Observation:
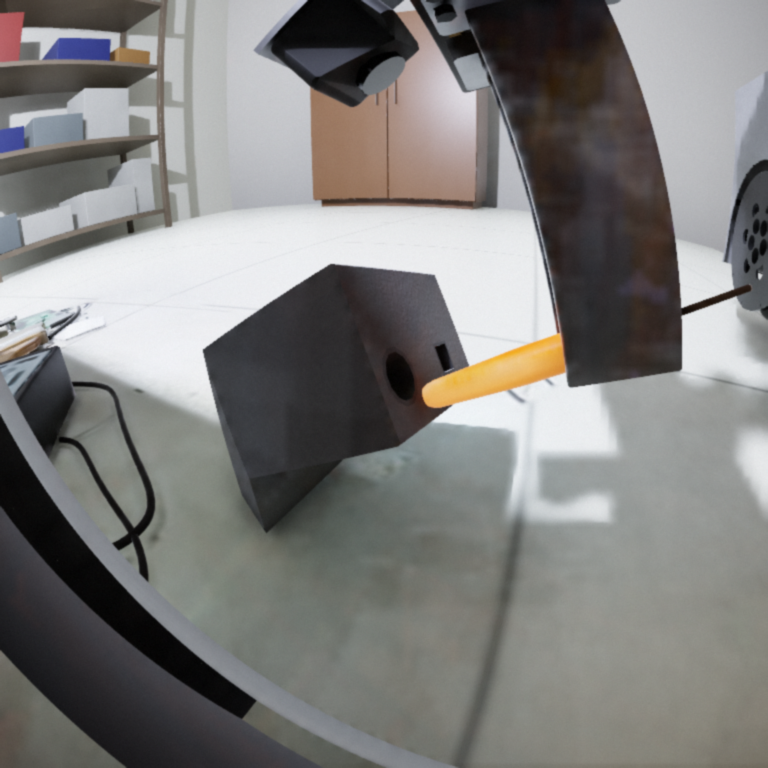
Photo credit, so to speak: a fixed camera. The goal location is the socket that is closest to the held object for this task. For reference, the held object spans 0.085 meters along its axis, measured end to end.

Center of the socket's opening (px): [400, 376]
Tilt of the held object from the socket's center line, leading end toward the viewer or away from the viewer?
Toward
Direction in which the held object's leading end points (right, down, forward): [-0.84, 0.29, 0.46]
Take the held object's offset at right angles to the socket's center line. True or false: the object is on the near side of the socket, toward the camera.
False
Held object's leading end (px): [426, 396]
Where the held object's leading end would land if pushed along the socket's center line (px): [421, 398]
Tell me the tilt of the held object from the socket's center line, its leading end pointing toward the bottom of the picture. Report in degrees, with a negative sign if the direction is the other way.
0
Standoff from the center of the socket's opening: 1.4 mm
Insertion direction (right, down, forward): [-0.80, 0.28, 0.53]
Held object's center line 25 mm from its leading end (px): [522, 366]
